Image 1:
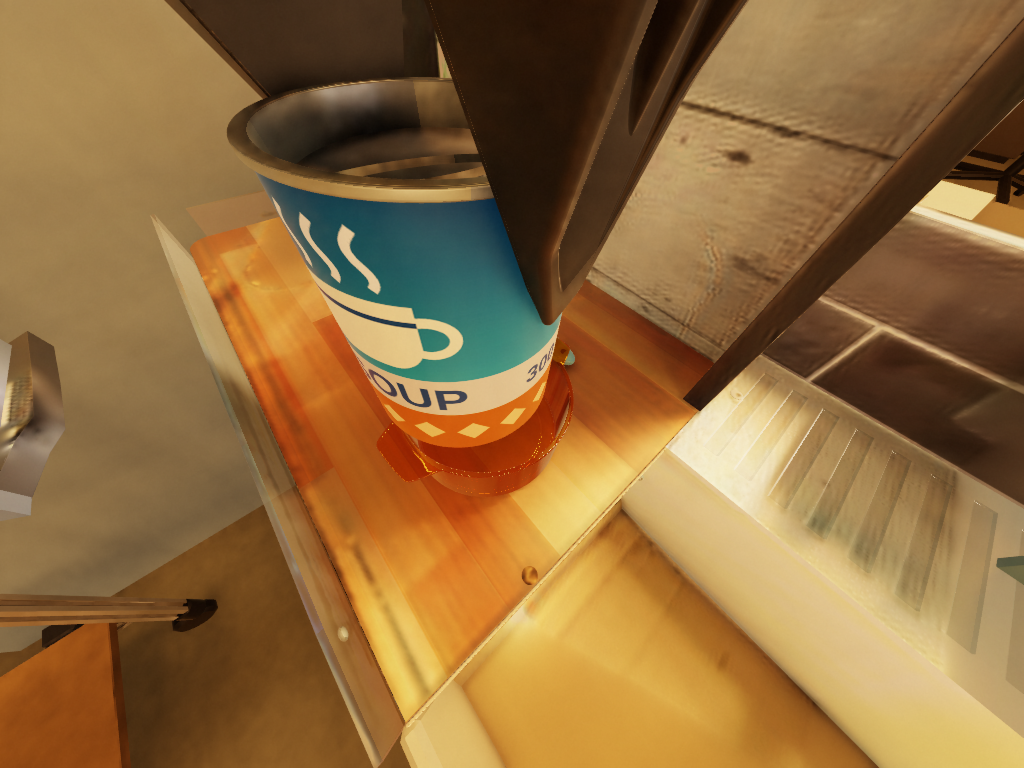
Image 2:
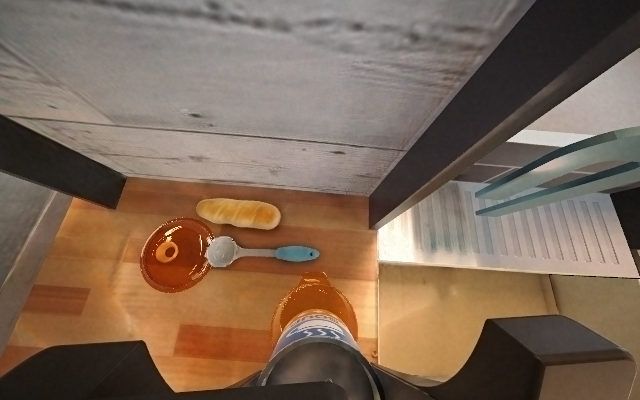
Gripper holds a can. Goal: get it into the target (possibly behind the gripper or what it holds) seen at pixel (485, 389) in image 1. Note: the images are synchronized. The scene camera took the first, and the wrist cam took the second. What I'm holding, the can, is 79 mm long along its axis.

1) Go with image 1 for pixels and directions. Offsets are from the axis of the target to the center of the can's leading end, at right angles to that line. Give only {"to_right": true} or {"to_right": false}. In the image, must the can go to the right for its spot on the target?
{"to_right": true}
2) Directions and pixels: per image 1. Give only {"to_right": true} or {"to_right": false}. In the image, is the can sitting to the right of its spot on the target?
{"to_right": false}
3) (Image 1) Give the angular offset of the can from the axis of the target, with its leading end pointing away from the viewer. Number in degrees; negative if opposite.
0
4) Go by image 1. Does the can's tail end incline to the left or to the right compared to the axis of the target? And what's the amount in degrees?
0 degrees
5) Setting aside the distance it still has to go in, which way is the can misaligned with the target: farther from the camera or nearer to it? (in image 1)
Nearer
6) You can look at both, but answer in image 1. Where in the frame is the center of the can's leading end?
[464, 372]
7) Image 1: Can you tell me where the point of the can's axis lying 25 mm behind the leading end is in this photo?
[458, 325]
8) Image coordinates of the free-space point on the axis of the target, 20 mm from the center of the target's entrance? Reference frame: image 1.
[483, 362]
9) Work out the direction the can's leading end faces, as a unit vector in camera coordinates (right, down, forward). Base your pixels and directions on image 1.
[-0.04, 0.60, 0.80]
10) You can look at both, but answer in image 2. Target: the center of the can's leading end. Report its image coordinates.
[315, 351]
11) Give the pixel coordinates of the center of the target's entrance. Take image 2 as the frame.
[314, 329]
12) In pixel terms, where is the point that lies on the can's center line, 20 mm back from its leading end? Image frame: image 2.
[316, 362]
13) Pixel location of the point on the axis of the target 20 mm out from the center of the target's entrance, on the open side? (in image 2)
[314, 336]
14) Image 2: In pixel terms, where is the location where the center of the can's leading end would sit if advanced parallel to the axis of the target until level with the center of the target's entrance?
[315, 341]
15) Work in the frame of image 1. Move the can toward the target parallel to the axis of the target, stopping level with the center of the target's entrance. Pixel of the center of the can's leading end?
[469, 403]
